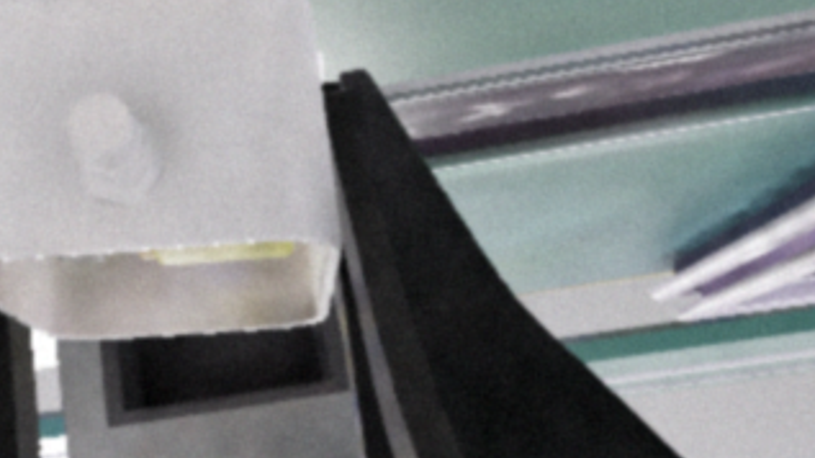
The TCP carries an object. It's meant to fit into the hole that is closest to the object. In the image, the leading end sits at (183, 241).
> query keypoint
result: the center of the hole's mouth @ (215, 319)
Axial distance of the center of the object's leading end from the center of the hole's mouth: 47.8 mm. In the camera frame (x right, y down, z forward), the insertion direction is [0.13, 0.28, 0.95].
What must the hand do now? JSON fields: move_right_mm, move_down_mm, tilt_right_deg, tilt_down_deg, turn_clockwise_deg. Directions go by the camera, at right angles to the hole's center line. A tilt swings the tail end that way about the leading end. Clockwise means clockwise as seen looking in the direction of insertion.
{"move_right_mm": 0.9, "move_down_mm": 2.2, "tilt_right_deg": 0, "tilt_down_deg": -1, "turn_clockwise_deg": -6}
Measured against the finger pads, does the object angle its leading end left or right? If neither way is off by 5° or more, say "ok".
ok
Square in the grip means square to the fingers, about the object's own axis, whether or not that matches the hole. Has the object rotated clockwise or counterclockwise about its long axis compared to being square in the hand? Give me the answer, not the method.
clockwise
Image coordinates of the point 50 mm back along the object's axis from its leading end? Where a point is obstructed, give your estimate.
(116, 98)
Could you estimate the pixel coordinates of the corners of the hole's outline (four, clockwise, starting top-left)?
(104, 263), (304, 230), (332, 379), (123, 412)
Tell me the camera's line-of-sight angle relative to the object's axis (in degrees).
15°
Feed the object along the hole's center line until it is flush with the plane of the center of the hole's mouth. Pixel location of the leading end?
(210, 307)
